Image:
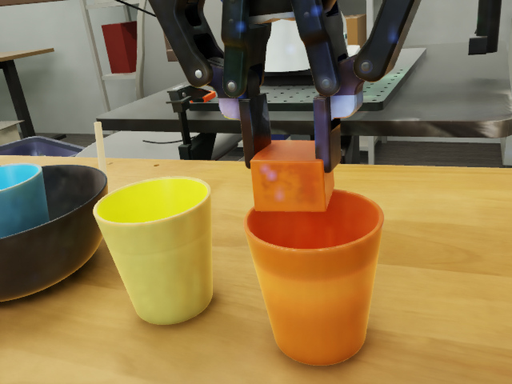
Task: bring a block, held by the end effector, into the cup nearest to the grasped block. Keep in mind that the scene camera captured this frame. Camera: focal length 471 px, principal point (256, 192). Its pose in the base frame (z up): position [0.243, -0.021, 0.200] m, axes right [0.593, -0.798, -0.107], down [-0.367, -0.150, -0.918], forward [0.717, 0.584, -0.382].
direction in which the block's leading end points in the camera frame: [0.10, 0.93, 0.36]
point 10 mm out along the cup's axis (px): (311, 199)
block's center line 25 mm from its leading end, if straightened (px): (292, 154)
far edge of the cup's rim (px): (309, 190)
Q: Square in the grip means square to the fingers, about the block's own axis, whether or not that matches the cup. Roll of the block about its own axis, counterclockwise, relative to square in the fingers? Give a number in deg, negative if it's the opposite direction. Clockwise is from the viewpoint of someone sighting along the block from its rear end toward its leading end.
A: 10
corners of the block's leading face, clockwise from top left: (270, 186), (334, 186), (327, 212), (254, 212)
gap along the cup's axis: 12.4 mm
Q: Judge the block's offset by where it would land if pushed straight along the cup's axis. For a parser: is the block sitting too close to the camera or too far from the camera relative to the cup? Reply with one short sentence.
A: It is too close to the camera.
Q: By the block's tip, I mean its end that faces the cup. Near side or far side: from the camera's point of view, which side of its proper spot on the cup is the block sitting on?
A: Near side
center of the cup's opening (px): (312, 215)
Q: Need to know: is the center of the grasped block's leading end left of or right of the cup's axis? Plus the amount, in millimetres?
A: left, 7.9 mm
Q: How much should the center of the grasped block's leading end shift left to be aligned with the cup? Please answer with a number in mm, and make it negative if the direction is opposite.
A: -7.9
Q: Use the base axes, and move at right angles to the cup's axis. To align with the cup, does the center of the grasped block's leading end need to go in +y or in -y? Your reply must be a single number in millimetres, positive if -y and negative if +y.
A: 5.0
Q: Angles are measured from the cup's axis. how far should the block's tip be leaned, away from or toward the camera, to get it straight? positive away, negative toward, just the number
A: +2°
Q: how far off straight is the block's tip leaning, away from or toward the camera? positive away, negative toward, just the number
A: -2°
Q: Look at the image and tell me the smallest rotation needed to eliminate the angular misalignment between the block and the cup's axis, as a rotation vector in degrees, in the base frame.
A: [1, -1, 0]
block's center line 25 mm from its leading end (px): (293, 154)
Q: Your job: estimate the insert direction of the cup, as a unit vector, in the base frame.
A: [0.00, 0.00, -1.00]
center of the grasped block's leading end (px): (296, 198)
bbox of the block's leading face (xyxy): [254, 186, 334, 212]
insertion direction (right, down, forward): [0.11, 0.92, 0.38]
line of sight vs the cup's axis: 64°
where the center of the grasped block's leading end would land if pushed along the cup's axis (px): (298, 219)
